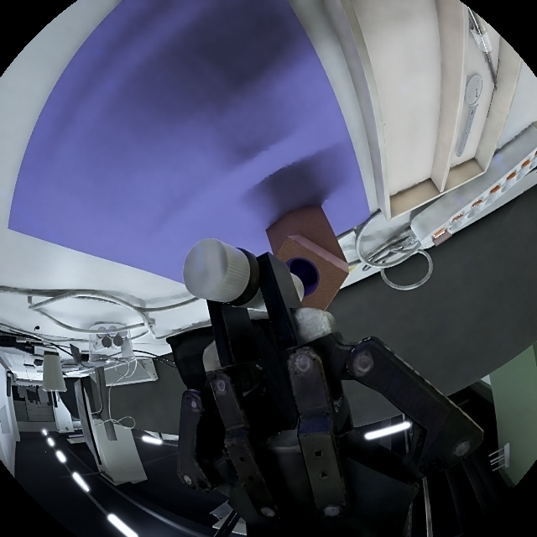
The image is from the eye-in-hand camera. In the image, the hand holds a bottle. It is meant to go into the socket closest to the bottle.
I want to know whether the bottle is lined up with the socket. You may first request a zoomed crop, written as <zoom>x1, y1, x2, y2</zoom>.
<zoom>150, 210, 390, 450</zoom>
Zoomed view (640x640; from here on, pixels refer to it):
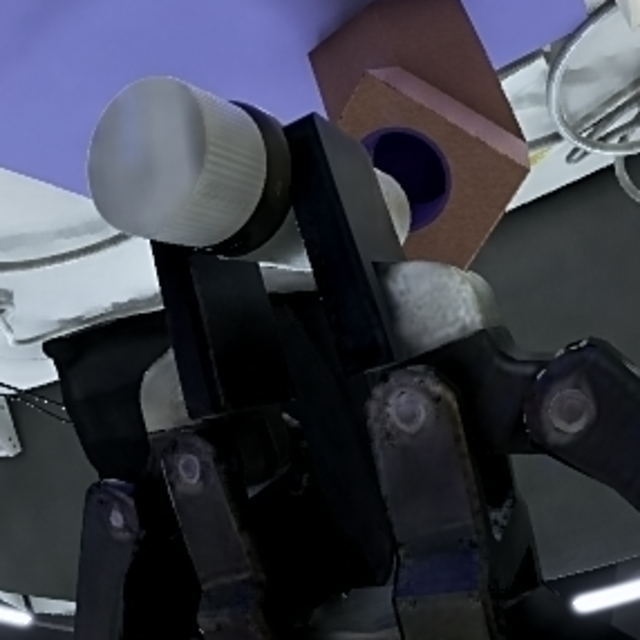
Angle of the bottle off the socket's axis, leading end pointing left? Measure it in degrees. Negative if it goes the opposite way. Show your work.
Leading end at (365, 220)
50 mm back along its center line: (254, 187)
If it were straight, that would be at (288, 301)
The difference has a component of 41.7 px left
At about 5.73 px/mm, that's 41.7 / 5.73 = 7.3 mm
Its tail end leans asin(7.3 / 50) = 8° that way, so its leading end points right
So: -8
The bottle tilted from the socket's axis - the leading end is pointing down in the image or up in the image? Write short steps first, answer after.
Leading end at (365, 220)
50 mm back along its center line: (254, 187)
If it were straight, that would be at (288, 301)
The difference has a component of 102.6 px up in the image
At about 5.85 px/mm, that's 102.6 / 5.85 = 17.5 mm
Its tail end leans asin(17.5 / 50) = 20° that way, so its leading end points down in the image
So: down
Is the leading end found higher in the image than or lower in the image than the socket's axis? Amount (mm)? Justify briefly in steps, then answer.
Leading end at (365, 220), socket at (397, 180)
Gap along the axis ≈ 29.1 mm
Pushed straight in, it lands at (390, 192)
Its miss has a component of 12.2 px down in the image
Scale that way ≈ 3.47 px/mm
Offset = 12.2 / 3.47 = 3.5 mm
So: lower, 3.5 mm
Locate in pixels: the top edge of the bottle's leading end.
(373, 171)
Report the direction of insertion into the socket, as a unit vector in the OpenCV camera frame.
[0.32, -0.17, 0.93]
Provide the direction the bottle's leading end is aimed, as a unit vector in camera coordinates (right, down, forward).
[0.44, 0.20, 0.88]
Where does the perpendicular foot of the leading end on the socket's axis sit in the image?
(372, 206)
